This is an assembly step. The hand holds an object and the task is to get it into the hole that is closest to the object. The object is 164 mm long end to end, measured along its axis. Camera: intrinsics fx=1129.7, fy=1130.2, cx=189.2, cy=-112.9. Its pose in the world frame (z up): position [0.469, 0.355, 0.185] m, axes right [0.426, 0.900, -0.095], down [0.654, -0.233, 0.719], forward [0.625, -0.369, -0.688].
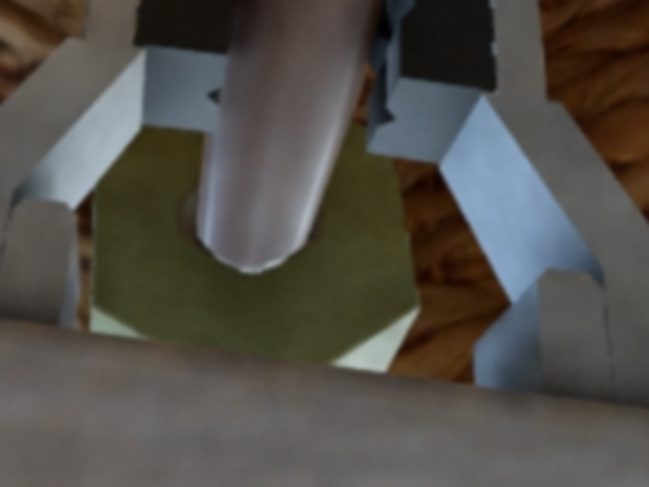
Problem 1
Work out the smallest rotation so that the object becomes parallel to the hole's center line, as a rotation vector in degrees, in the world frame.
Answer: [0, 0, 0]

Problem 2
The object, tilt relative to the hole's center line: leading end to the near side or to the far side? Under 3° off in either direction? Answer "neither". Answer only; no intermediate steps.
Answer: neither

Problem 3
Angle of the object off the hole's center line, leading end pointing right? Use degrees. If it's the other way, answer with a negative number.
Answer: 0

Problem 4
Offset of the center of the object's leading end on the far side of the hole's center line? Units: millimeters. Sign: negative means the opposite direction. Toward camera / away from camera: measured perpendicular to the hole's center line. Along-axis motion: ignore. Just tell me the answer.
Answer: -13

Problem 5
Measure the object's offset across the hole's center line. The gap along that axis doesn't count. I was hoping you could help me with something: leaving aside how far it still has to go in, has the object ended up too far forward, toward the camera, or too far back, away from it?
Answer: forward
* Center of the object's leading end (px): [250, 240]
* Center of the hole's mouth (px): [251, 215]
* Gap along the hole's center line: 17 mm
